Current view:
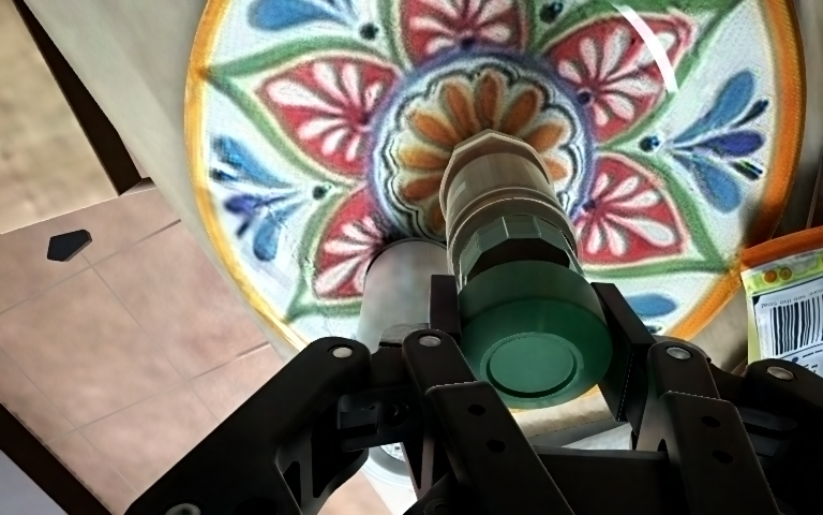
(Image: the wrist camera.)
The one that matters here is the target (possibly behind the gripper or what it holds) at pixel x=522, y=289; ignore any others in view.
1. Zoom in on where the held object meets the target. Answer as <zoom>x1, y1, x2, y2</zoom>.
<zoom>390, 180, 680, 470</zoom>
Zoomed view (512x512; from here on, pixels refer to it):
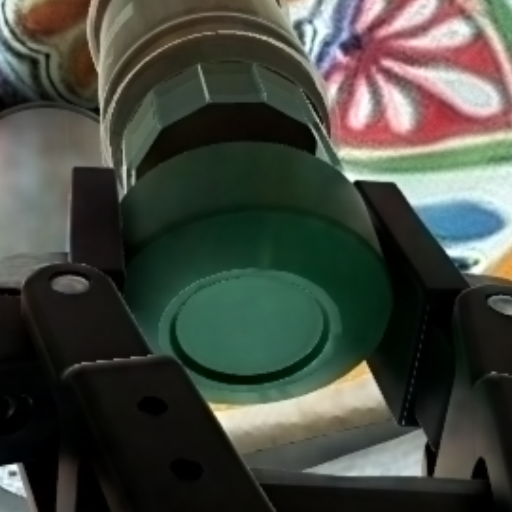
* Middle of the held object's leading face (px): (236, 242)
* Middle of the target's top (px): (233, 193)
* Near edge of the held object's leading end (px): (207, 143)
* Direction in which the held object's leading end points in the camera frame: [0.06, -0.61, 0.79]
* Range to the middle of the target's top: 16.7 cm
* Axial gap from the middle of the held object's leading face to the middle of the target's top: 0.0071 m
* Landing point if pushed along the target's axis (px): (230, 219)
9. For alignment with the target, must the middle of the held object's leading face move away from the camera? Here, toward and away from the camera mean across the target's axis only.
No
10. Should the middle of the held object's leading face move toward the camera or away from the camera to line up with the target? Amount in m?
Toward, 0.0046 m
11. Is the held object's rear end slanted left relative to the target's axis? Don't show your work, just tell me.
Yes
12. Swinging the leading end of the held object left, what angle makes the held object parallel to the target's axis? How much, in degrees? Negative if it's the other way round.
5
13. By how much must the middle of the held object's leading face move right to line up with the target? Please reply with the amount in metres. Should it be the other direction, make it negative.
0.0014
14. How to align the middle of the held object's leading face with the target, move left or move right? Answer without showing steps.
Right
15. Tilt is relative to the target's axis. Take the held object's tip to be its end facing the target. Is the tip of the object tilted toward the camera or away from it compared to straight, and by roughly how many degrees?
Toward the camera, 11°
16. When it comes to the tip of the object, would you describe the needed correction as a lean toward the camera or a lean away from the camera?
Away
